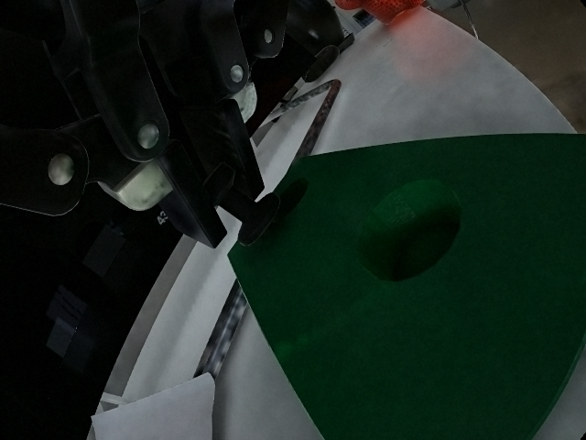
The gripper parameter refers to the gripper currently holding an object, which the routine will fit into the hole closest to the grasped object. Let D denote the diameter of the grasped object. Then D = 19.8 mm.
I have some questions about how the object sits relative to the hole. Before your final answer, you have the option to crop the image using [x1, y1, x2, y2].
[160, 150, 360, 350]
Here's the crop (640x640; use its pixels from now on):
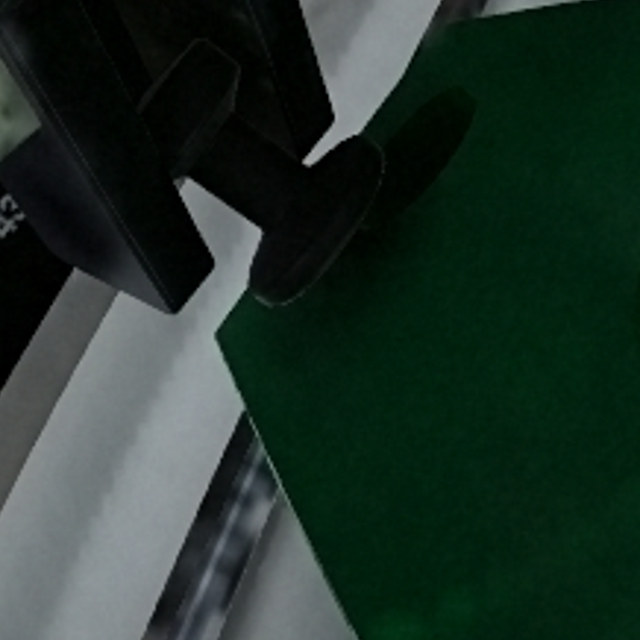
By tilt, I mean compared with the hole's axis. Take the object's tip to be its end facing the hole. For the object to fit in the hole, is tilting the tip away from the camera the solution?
Yes
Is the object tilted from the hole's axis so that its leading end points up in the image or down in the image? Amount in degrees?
up, 1°
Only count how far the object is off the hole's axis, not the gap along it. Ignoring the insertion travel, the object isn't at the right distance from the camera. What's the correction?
Move it farther from the camera.
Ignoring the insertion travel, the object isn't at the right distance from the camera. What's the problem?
It's too close to the camera.
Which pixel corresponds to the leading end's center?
(326, 228)
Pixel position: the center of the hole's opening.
(412, 155)
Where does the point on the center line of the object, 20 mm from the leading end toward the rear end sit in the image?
(167, 112)
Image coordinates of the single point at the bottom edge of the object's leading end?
(269, 304)
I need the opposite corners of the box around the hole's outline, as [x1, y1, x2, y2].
[352, 84, 476, 229]
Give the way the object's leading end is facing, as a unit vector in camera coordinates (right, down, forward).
[0.75, 0.56, 0.35]
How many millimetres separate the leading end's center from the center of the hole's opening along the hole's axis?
4.9 mm
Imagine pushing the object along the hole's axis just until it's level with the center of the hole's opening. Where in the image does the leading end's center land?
(361, 254)
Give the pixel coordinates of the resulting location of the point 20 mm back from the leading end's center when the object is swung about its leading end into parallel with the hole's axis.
(169, 110)
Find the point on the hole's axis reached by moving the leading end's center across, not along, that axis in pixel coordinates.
(380, 128)
